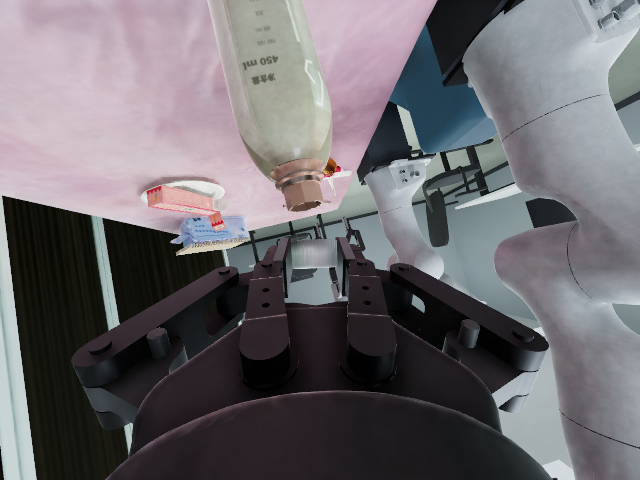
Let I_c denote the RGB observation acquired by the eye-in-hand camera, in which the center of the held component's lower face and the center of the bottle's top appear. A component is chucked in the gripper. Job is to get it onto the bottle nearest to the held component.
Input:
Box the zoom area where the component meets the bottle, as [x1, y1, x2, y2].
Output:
[280, 180, 390, 290]
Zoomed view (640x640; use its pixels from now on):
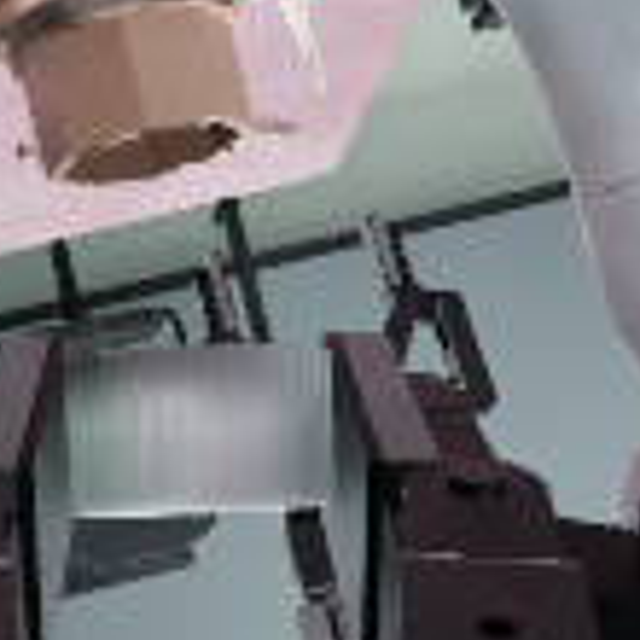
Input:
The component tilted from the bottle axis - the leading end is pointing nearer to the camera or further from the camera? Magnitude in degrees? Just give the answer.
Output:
0°
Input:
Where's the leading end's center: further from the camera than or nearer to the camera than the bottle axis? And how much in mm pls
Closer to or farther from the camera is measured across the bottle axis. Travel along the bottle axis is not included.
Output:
Can't tell exactly from this view: probably between 5 mm nearer and 7 mm further. I'd look again from closer, or from another side.
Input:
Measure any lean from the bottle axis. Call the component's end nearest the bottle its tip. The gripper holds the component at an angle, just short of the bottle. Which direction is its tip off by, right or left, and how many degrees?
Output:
Right, 12 degrees
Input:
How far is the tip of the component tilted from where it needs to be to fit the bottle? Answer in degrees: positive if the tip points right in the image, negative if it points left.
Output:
+12°
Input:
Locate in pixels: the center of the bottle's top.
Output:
(152, 155)
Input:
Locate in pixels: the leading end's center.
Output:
(198, 358)
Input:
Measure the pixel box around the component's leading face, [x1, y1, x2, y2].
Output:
[65, 343, 331, 370]
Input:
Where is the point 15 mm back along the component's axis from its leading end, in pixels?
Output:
(204, 497)
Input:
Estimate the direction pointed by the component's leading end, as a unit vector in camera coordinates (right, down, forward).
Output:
[-0.04, -0.99, 0.10]
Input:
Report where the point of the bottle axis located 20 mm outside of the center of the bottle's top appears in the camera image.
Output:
(196, 332)
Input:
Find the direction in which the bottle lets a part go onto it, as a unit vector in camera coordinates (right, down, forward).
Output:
[-0.24, -0.97, 0.09]
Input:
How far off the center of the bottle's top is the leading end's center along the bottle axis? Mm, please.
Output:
23 mm
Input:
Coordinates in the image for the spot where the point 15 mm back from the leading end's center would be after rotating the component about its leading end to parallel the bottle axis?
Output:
(232, 493)
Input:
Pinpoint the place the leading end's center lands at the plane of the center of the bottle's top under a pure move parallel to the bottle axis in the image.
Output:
(149, 157)
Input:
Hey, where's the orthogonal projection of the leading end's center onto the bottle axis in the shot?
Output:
(202, 356)
